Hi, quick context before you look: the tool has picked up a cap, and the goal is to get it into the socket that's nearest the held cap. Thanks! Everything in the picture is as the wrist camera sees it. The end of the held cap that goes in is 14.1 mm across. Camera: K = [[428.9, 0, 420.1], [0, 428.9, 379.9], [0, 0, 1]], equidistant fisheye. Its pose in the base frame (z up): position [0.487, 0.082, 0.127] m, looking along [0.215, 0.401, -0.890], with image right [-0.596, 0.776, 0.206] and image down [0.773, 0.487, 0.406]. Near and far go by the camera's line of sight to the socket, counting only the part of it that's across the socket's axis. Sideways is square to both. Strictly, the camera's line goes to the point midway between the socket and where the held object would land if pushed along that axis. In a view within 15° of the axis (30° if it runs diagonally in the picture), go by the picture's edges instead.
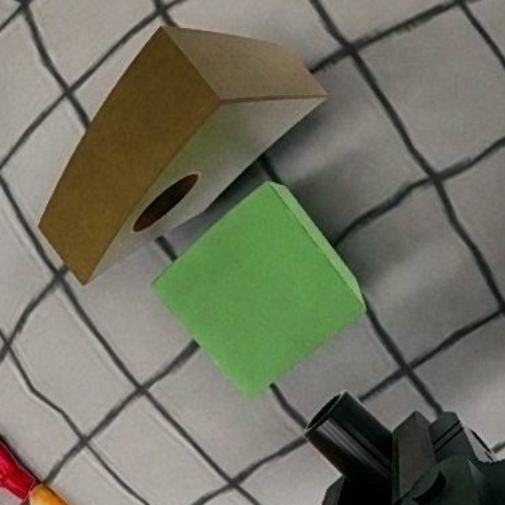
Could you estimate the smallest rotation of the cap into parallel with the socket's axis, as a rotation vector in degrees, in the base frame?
[-12, 4, -6]
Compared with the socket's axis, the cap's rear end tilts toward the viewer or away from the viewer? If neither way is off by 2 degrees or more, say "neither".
toward
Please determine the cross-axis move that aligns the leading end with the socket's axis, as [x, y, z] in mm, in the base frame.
[-2.2, 0.7, -5.5]
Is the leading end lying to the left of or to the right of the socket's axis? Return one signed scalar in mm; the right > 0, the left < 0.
-3.8
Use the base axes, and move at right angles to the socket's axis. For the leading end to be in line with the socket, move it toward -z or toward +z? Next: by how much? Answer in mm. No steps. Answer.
5.5 mm -z
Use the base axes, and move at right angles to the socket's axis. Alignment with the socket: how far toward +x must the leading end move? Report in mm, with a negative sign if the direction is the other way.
-2.2
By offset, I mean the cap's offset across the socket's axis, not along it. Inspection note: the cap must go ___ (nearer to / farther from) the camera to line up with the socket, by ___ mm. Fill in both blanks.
Farther from, 4.6 mm
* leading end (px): (323, 411)
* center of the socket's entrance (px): (165, 202)
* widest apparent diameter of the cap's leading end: 64 px
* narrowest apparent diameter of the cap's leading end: 8 px
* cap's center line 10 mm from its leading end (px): (356, 443)
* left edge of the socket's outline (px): (133, 231)
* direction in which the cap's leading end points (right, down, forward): [-0.67, -0.70, -0.23]
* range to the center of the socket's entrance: 9.2 cm
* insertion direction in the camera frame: [-0.56, -0.70, -0.45]
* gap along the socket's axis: 54.4 mm
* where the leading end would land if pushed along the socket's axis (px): (147, 212)
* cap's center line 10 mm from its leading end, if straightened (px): (353, 441)
